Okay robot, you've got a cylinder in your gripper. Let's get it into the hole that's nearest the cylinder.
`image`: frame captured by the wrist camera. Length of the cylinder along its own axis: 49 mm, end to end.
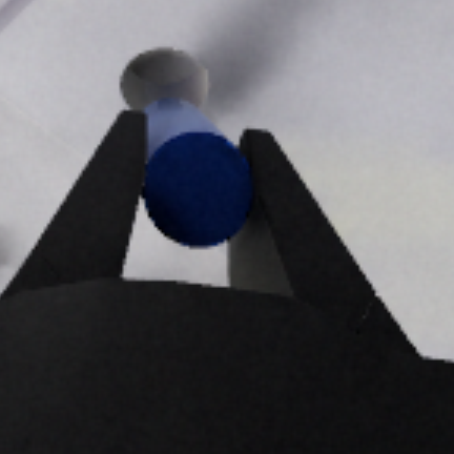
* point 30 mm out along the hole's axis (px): [165, 185]
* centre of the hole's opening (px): [164, 85]
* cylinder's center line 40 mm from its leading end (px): [193, 177]
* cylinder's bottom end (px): [171, 139]

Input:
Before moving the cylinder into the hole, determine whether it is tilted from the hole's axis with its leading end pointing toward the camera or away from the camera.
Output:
away

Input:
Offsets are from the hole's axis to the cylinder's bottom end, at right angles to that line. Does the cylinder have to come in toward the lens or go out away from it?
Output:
in

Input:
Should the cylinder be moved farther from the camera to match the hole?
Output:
No
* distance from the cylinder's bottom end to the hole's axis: 6.5 mm
